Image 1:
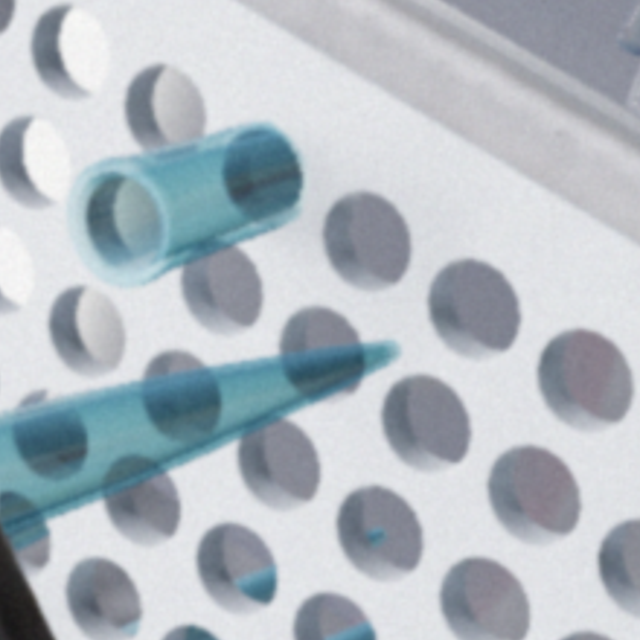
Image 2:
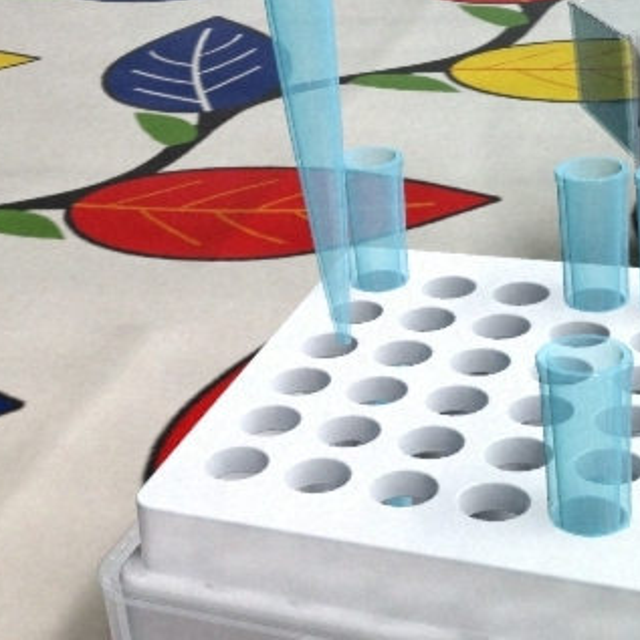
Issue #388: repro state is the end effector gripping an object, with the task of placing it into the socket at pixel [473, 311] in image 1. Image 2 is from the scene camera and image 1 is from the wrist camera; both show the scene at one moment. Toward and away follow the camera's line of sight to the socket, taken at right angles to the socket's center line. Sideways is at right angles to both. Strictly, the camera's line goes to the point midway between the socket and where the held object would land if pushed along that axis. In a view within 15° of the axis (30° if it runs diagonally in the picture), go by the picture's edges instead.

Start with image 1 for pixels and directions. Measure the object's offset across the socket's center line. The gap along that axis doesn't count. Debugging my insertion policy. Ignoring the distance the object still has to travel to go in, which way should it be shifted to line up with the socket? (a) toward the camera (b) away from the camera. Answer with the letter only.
b
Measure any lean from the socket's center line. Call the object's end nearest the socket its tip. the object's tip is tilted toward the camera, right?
no
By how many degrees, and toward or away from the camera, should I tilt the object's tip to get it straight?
4.0 degrees, toward the camera.
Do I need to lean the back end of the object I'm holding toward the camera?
No.
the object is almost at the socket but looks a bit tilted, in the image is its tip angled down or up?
its tip is angled down.
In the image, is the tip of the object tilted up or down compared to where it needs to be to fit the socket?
down
